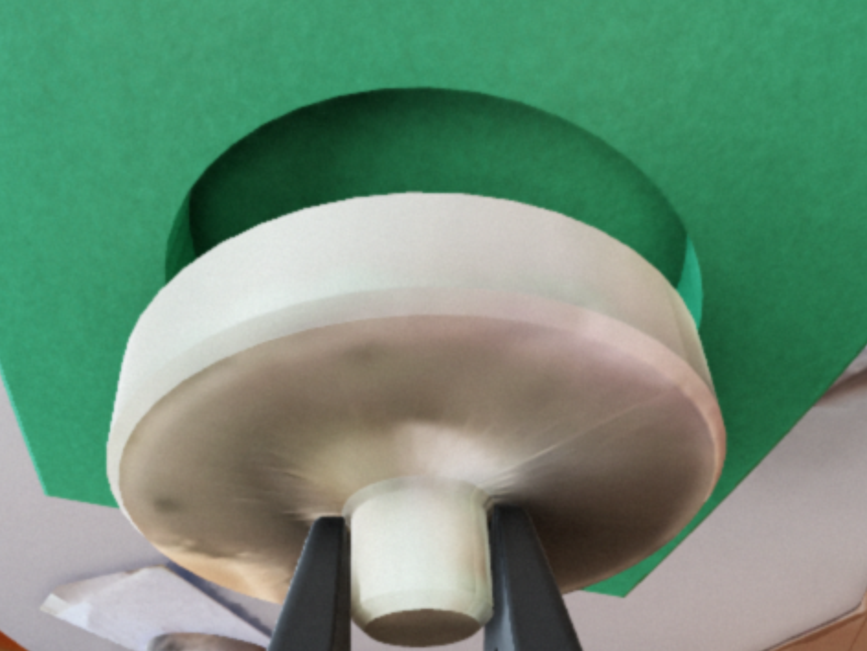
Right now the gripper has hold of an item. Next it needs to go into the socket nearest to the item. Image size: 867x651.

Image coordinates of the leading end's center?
(414, 409)
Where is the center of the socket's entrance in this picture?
(430, 323)
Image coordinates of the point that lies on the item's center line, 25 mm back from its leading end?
(421, 606)
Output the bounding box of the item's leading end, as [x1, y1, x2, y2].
[123, 183, 700, 536]
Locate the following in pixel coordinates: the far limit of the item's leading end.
(401, 536)
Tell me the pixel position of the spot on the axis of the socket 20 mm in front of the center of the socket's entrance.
(419, 448)
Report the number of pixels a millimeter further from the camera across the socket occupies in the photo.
5.2
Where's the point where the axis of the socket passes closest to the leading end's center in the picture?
(422, 411)
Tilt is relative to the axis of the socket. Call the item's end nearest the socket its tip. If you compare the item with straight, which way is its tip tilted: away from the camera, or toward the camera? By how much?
Toward the camera, 2.2 degrees
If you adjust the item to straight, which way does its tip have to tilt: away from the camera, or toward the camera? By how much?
Away from the camera, 2.2 degrees
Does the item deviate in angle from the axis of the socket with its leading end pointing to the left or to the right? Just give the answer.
Left
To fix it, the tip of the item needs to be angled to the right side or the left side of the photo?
It needs to be angled to the right side.
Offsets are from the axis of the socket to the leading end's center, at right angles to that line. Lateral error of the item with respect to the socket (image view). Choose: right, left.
Left
